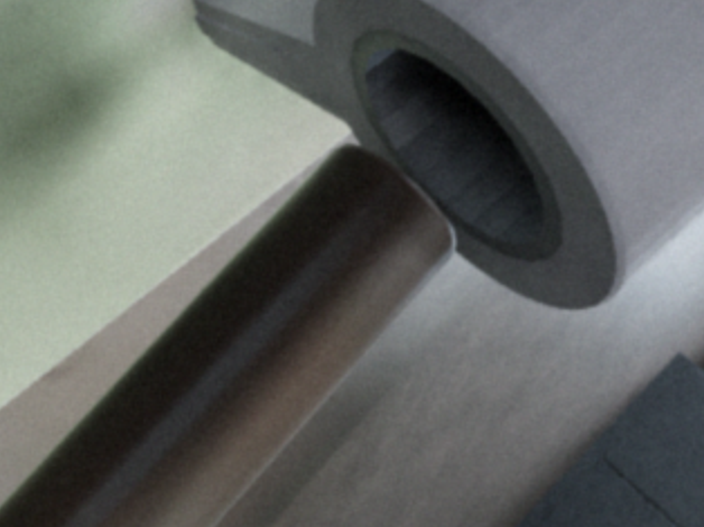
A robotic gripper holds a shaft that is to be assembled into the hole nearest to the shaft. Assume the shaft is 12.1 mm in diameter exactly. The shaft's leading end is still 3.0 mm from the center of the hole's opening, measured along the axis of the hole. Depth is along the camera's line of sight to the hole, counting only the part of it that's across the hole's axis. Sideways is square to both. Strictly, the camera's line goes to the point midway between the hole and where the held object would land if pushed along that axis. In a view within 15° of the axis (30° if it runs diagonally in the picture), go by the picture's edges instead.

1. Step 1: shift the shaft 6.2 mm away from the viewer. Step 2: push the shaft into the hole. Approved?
Not yet. That move goes the wrong way. Tilt the shaft's tail end 8 deg toward the top of the picture and 5 deg toward the viewer, pivoting on its leading end. Shift the shaft 6.2 mm toward the viewer. Then guide it straight in.
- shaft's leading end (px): (400,193)
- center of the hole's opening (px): (449,146)
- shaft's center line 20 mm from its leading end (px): (226,383)
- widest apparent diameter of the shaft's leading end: 158 px
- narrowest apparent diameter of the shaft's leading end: 41 px
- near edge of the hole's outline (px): (490,112)
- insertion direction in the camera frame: [0.78, -0.57, 0.27]
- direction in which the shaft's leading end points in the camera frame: [0.69, -0.69, 0.22]
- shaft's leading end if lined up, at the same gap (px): (419,170)
